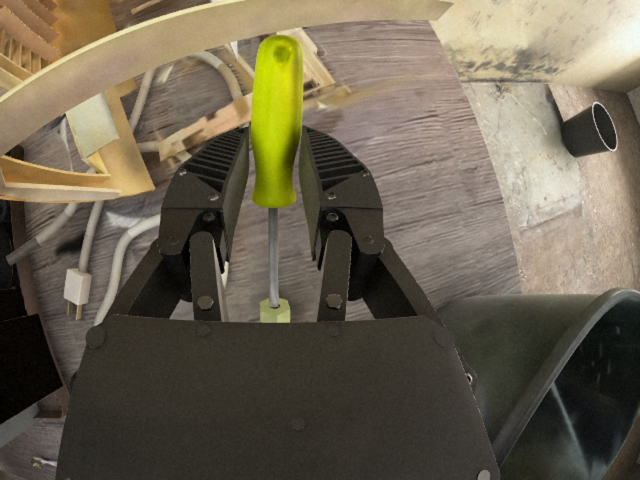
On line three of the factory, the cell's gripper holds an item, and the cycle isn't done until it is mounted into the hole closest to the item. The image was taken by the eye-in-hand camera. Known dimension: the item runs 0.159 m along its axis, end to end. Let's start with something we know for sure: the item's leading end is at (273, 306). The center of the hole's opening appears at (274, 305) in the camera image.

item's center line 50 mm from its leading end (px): (273, 236)
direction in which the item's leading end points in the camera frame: [-0.07, 0.91, 0.41]
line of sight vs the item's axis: 52.3°
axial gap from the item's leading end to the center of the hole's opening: 1.5 mm
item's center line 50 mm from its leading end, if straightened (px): (274, 236)
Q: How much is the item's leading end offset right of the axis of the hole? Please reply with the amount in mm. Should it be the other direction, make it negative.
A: -0.5
